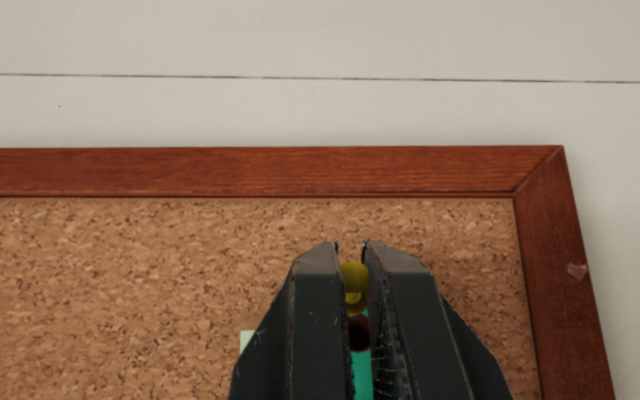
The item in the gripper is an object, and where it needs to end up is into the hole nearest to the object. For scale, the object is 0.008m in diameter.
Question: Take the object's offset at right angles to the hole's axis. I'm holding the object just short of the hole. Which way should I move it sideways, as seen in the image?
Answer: Right.

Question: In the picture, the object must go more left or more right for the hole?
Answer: More right

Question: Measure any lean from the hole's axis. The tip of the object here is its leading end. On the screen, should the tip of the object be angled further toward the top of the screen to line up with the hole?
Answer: Yes

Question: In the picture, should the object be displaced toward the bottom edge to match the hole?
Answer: Yes
